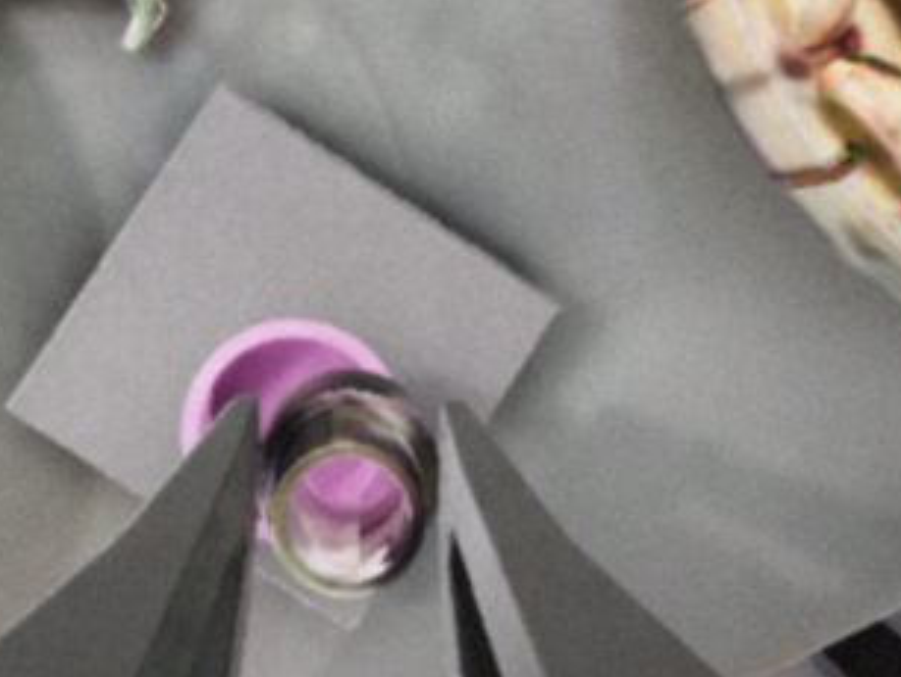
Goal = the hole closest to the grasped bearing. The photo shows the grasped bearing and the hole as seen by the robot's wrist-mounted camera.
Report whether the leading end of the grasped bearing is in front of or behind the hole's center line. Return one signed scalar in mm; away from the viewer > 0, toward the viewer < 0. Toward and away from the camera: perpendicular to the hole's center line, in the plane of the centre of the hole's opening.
-2.2
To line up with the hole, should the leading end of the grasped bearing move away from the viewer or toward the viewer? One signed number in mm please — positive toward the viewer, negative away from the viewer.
-2.2
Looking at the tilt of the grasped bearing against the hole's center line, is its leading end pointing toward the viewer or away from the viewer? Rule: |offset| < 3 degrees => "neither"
neither
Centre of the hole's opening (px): [293, 431]
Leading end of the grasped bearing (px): [348, 454]
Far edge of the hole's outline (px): [287, 525]
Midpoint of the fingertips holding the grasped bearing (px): [349, 435]
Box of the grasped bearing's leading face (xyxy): [261, 367, 435, 541]
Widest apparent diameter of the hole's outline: 190 px
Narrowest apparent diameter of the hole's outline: 186 px
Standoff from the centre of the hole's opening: 14.8 mm
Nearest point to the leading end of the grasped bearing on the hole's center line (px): [287, 467]
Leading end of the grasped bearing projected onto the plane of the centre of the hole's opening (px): [347, 419]
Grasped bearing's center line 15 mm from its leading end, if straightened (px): [350, 501]
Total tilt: 2 degrees
